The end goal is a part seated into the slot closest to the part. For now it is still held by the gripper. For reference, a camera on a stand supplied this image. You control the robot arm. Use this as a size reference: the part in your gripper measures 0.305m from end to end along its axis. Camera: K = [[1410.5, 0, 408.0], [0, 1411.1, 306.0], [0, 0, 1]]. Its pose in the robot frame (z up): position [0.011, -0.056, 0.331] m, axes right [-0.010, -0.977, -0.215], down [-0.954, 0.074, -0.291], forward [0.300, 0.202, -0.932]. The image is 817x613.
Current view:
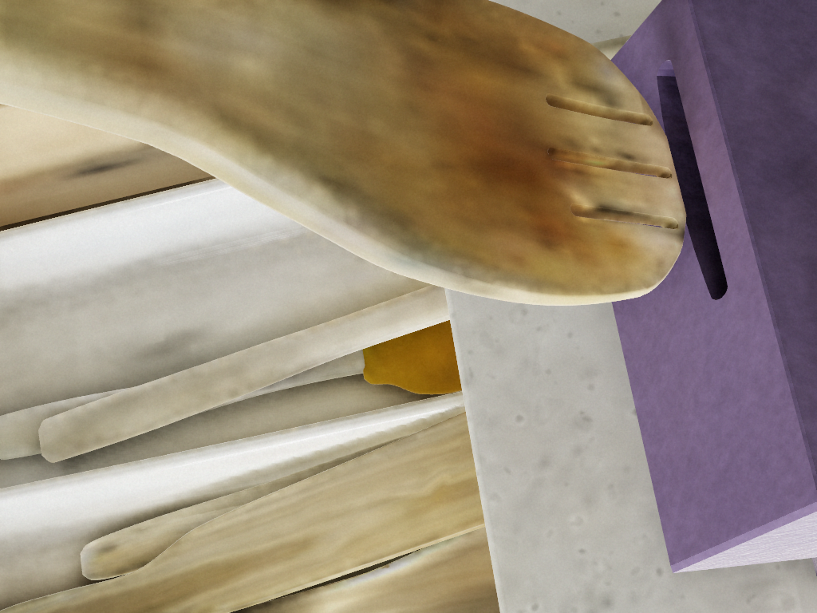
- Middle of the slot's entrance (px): (687, 179)
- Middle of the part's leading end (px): (673, 179)
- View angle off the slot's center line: 58 degrees
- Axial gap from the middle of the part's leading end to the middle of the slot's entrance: 3 mm
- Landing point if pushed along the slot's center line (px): (688, 179)
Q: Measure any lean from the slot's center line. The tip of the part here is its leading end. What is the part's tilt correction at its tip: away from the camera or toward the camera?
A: The tip needs 17° toward the camera.
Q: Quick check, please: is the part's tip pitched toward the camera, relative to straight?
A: No
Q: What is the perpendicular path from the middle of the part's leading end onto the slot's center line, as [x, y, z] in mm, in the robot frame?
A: [0.0, 0.1, -0.2]
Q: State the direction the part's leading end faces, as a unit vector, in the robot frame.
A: [0.10, -0.63, -0.77]
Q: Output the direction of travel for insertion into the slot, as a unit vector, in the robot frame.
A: [0.13, -0.84, -0.53]
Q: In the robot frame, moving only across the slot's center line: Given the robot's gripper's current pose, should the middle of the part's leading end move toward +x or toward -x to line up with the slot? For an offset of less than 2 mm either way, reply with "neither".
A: neither
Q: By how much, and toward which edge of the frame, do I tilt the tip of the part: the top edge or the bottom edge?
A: 8° toward the top edge
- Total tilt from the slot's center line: 19 degrees
